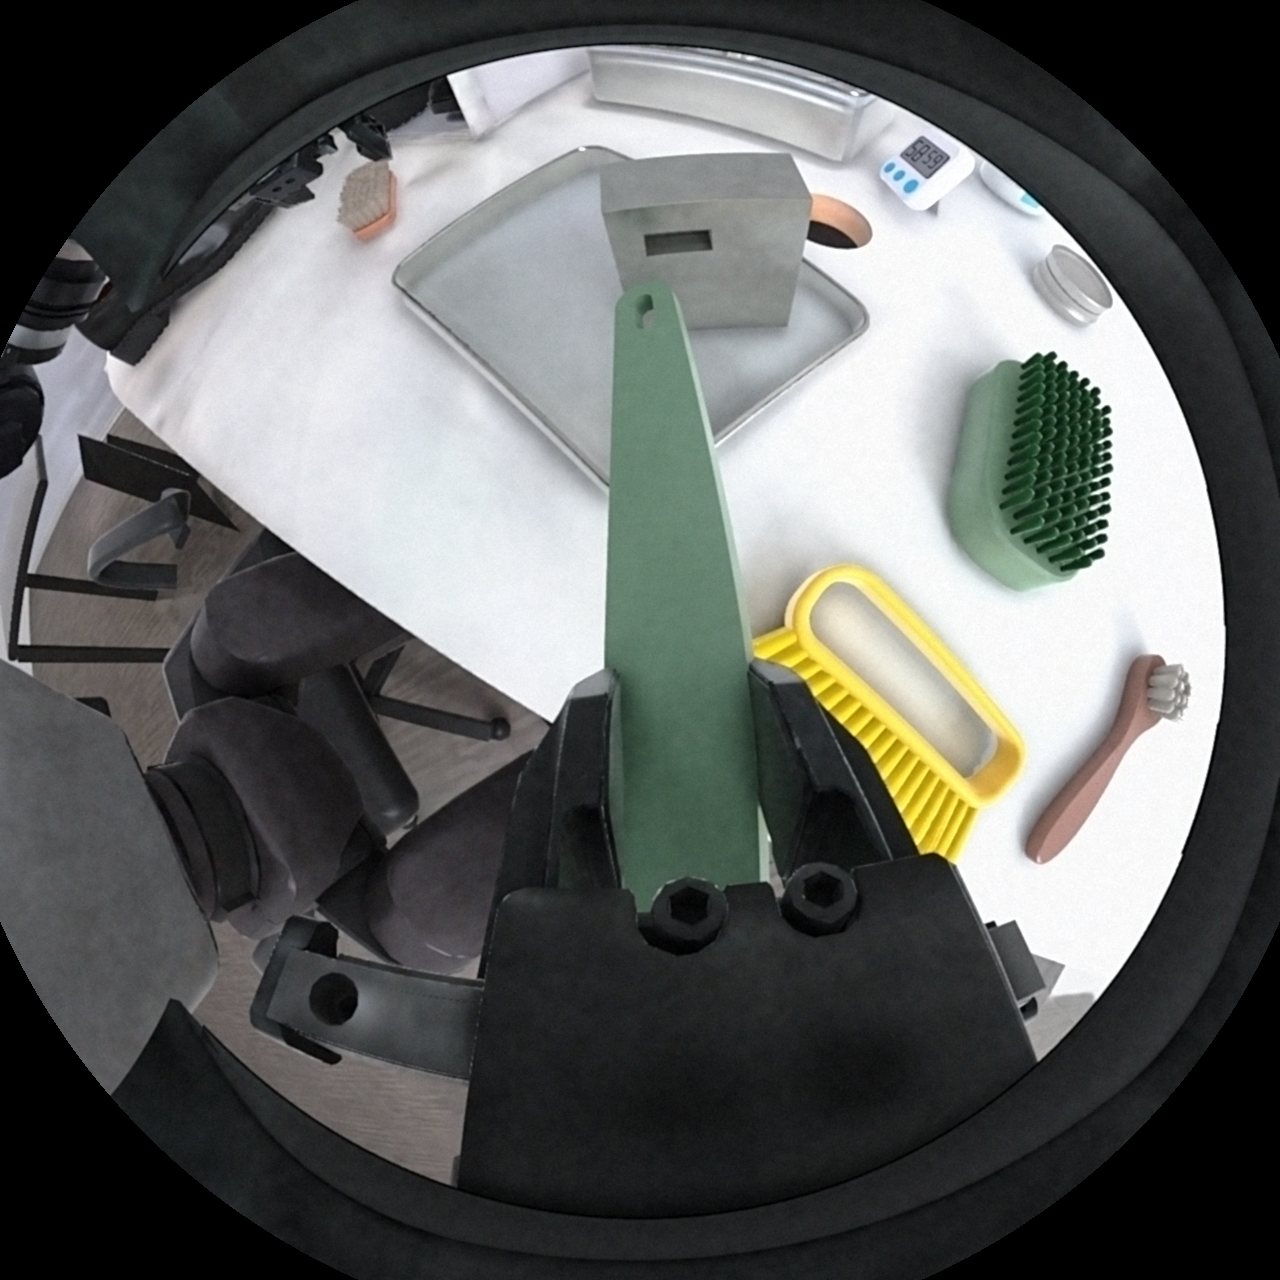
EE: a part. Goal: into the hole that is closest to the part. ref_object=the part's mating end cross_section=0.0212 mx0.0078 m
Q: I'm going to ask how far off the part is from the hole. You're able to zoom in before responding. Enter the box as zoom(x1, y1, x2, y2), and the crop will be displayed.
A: zoom(480, 190, 770, 480)
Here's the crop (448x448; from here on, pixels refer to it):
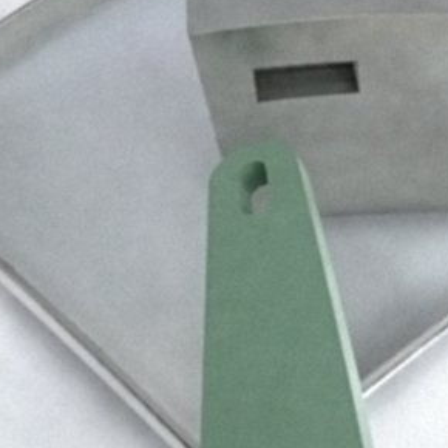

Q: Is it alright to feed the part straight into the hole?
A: No. Swing the part's tail end 12.9 degrees to the far side, pivoting on its leading end. Roll it 15.5 degrees clockwise, as seen from its tail end. Move the part 14 mm right and 4 mm to the near side. Then guide it straight in.

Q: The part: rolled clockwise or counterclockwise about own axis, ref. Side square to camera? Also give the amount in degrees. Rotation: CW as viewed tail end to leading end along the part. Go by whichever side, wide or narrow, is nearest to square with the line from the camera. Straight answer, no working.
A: Counterclockwise, 18.6 degrees
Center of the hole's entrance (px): (306, 81)
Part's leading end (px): (255, 156)
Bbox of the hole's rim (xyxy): [250, 60, 359, 102]
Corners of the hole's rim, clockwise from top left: (250, 69), (358, 60), (359, 94), (256, 102)
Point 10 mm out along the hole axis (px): (310, 106)
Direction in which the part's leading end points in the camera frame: [-0.05, -0.96, 0.26]
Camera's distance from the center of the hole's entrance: 20.2 cm
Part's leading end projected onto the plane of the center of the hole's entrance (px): (249, 98)
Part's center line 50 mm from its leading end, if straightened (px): (271, 327)
